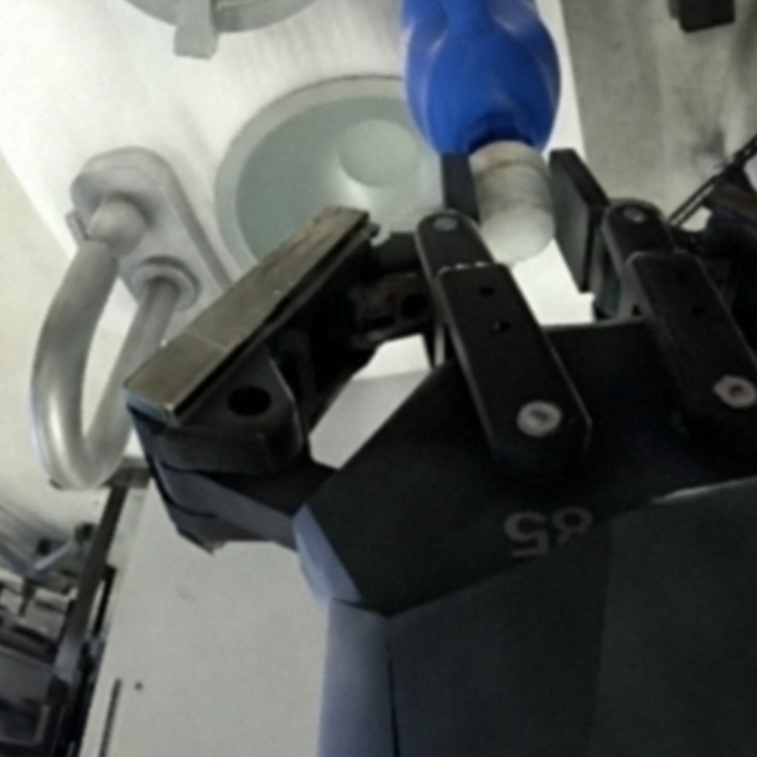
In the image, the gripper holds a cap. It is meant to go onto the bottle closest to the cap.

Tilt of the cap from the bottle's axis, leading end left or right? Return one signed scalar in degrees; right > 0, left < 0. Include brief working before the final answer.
Leading end at [504, 179]
20 mm back along its center line: [514, 225]
If it were straight, that would be at [514, 225]
The difference has a component of 0.8 px right
At about 4.05 px/mm, that's 0.8 / 4.05 = 0.2 mm
Its rear end leans asin(0.2 / 20) = 1° that way, so its leading end points left
Answer: -1
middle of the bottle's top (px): [499, 155]
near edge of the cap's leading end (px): [496, 141]
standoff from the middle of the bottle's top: 8.4 mm
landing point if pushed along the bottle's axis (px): [500, 161]
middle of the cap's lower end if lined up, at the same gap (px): [503, 172]
